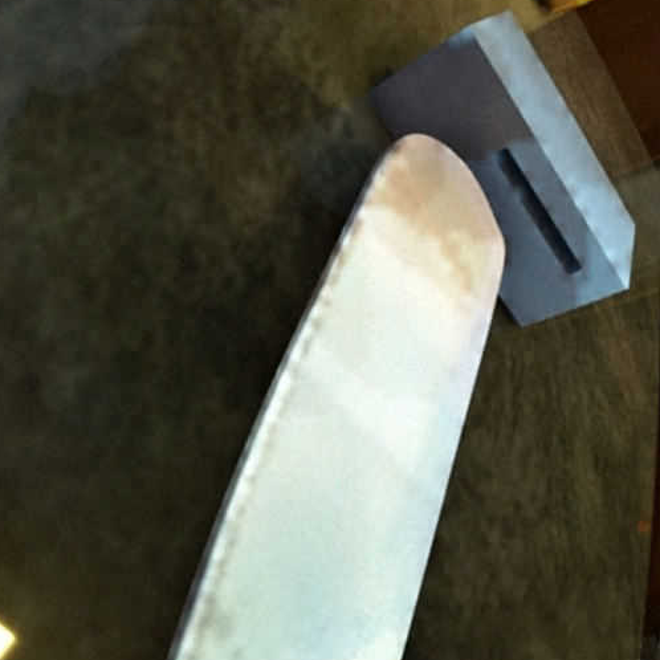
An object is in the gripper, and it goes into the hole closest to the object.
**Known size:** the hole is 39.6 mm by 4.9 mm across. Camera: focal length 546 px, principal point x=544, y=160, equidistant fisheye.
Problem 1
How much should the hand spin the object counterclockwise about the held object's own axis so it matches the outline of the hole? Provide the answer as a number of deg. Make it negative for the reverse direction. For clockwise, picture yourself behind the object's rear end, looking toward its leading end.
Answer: 1

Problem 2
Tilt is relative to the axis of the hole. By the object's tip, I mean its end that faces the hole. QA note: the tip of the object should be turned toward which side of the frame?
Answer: Right

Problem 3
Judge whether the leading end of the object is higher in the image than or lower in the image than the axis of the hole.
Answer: higher

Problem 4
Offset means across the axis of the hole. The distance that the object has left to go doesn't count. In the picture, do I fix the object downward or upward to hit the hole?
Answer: Fix it downward in the picture.

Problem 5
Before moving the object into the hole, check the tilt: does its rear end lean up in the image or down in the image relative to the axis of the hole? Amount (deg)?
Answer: 6 degrees down

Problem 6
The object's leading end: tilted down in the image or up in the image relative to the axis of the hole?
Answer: up

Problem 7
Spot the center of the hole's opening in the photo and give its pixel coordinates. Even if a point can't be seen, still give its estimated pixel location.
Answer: x=538, y=214

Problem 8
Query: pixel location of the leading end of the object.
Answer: x=464, y=172

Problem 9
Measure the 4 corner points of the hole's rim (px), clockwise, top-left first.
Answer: x=491, y=155, x=507, y=146, x=583, y=269, x=567, y=275

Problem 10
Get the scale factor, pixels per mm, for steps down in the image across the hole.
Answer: 3.4

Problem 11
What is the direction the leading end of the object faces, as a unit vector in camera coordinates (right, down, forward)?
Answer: [0.07, -0.46, 0.89]

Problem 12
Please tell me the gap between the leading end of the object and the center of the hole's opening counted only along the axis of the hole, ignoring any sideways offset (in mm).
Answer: 11.3

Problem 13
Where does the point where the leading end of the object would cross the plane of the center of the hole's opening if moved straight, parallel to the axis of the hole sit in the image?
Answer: x=478, y=156

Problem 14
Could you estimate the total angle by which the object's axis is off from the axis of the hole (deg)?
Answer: 9
